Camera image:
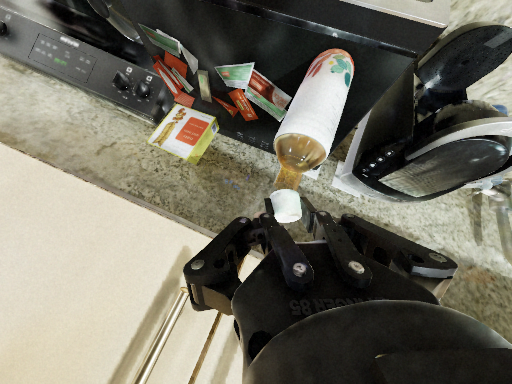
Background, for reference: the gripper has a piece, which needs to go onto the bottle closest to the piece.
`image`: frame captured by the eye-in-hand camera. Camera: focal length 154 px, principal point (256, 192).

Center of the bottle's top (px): (284, 188)
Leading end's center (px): (284, 196)
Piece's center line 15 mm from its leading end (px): (285, 209)
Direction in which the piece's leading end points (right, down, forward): [0.02, -0.85, 0.52]
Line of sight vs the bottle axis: 67°
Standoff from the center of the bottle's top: 9 mm
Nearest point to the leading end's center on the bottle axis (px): (281, 195)

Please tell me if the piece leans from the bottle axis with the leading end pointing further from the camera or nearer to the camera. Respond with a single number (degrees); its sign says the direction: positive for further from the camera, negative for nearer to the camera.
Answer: 12

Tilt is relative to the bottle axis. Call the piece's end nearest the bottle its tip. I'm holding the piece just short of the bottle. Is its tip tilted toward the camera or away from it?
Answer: Away from the camera.

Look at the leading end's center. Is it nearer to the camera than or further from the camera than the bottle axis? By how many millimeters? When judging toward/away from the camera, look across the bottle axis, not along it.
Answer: Hard to tell from this view: probably between 3 mm nearer and 10 mm further. I'd look again from closer, or from another side.

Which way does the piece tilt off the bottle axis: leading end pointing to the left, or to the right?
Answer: Left

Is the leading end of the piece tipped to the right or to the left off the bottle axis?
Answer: Left
